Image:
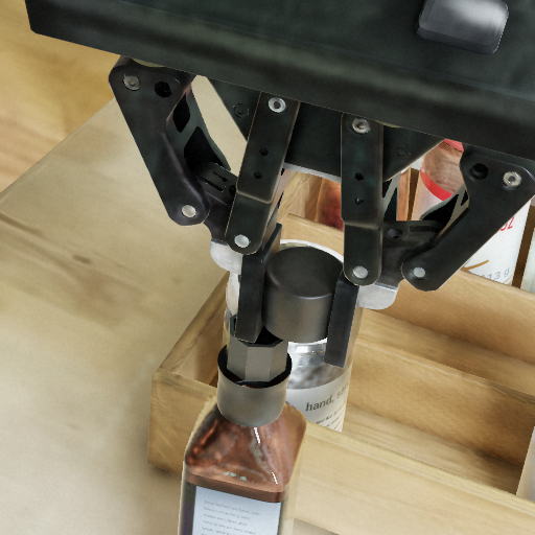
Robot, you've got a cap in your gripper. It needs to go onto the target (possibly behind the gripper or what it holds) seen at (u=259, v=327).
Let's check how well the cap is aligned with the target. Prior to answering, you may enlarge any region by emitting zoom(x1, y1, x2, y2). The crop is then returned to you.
zoom(190, 210, 440, 460)
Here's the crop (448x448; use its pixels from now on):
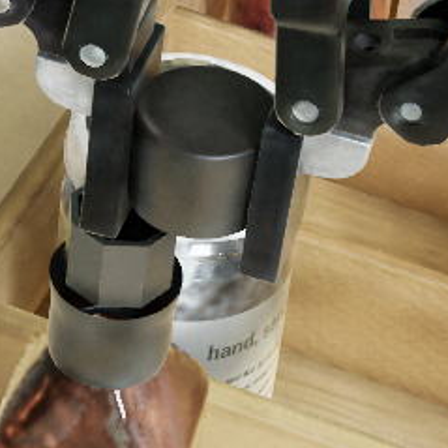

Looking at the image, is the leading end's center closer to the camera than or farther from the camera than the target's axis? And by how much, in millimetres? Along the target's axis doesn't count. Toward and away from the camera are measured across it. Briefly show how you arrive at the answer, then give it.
Leading end at (196, 192), target at (124, 210)
Gap along the axis ≈ 8.4 mm
Pushed straight on, it lands at (191, 226)
Its miss has a component of 7.6 px closer to the camera
Scale that way ≈ 3.54 px/mm
Offset = 7.6 / 3.54 = 2.1 mm
=> 2.1 mm closer

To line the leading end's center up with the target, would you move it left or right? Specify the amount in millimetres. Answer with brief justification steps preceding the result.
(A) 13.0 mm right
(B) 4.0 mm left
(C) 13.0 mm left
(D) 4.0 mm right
Leading end at (196, 192), target at (124, 210)
Gap along the axis ≈ 8.4 mm
Pushed straight on, it lands at (191, 226)
Its miss has a component of 69.2 px right
Scale that way ≈ 5.31 px/mm
Offset = 69.2 / 5.31 = 13.0 mm
=> C
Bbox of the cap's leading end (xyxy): [126, 147, 265, 239]
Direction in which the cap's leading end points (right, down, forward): [-0.08, 0.77, 0.63]
